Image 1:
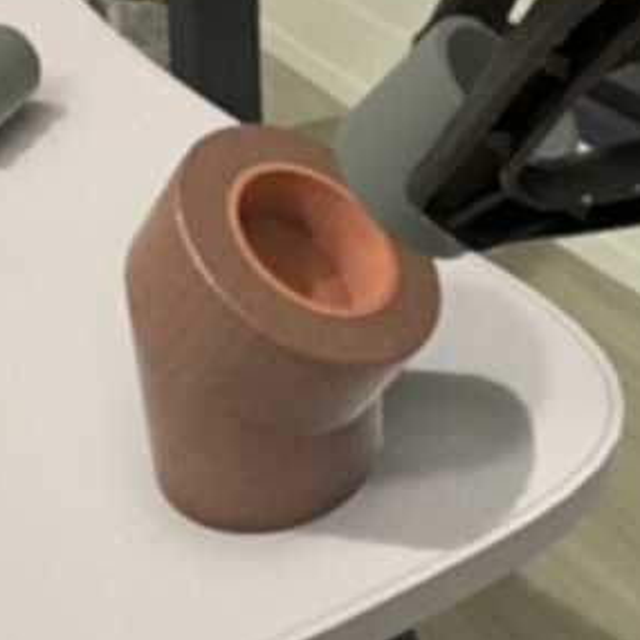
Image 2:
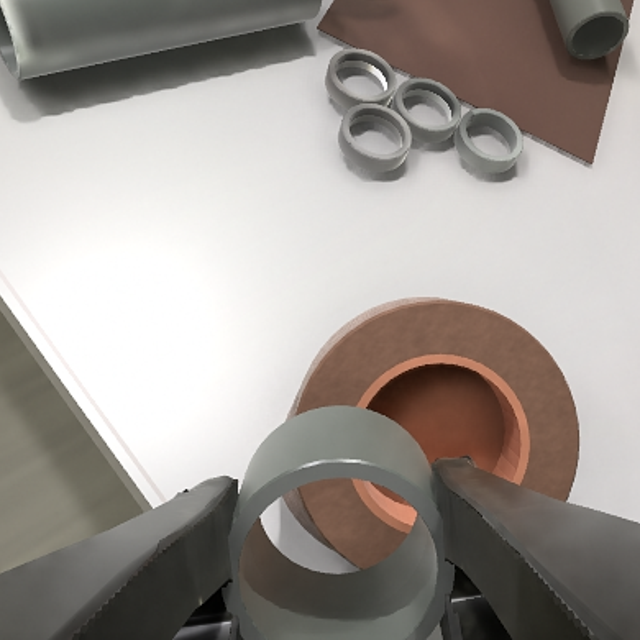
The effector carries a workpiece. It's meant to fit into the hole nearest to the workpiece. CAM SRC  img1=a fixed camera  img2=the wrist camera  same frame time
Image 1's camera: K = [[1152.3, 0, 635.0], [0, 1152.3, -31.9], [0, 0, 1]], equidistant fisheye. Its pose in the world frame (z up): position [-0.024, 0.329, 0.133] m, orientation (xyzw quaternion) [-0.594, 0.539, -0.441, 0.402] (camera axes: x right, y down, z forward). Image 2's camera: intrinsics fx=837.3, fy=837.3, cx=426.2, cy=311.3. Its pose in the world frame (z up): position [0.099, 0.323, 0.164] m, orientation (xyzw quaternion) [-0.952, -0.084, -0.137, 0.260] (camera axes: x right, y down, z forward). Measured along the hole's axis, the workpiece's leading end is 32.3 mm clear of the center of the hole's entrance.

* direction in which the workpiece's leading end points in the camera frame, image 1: [-0.70, 0.65, 0.30]
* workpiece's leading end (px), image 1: [407, 183]
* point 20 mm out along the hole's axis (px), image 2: [458, 473]
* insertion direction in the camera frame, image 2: [-0.13, -0.05, 0.99]

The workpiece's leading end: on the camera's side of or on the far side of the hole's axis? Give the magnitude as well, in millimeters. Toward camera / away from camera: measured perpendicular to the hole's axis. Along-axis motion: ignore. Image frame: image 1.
17.3 mm to the camera's side

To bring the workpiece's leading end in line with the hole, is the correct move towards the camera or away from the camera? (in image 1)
away
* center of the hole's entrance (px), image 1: [314, 236]
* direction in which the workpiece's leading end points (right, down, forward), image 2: [-0.10, -0.16, 0.98]
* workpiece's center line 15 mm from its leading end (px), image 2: [339, 546]
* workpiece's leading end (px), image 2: [339, 497]
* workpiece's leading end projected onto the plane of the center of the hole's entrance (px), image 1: [301, 313]
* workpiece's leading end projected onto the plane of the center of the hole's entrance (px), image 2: [334, 448]
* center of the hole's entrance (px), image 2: [439, 446]
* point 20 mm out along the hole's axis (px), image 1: [374, 160]

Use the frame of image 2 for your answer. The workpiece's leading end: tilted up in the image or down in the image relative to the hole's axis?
up

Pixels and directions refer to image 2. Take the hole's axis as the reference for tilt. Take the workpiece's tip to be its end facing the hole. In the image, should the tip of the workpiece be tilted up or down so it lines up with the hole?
down

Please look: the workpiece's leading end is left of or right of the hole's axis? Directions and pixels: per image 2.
left
